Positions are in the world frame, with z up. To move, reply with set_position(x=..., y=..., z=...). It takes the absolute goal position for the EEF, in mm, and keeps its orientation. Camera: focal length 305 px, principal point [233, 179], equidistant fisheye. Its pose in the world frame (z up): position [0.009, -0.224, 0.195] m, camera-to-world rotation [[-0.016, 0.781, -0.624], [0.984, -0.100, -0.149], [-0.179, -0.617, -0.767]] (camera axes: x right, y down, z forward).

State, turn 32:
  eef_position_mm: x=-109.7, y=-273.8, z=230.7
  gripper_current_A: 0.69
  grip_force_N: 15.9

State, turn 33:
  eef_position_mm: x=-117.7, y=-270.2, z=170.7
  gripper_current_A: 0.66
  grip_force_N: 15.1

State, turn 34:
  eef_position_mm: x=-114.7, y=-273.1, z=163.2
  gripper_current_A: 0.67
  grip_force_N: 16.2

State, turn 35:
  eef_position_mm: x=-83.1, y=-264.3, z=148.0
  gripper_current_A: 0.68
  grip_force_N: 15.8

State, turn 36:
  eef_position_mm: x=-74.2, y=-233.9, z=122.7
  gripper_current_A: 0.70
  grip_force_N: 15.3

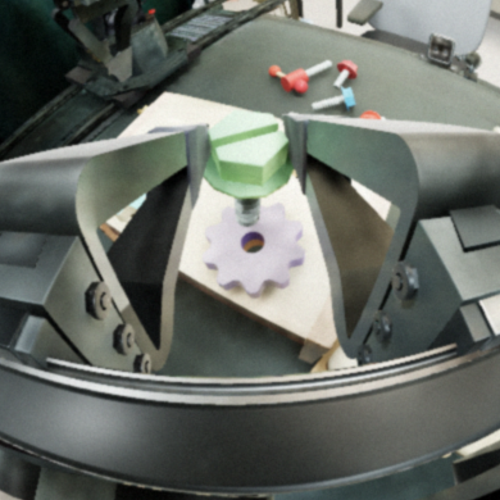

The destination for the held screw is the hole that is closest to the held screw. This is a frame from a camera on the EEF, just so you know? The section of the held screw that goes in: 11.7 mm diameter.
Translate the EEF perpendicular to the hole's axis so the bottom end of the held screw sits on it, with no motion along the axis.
set_position(x=-65.2, y=-232.2, z=122.7)

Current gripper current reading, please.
0.70 A

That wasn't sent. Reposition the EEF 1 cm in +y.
set_position(x=-74.2, y=-223.9, z=122.7)
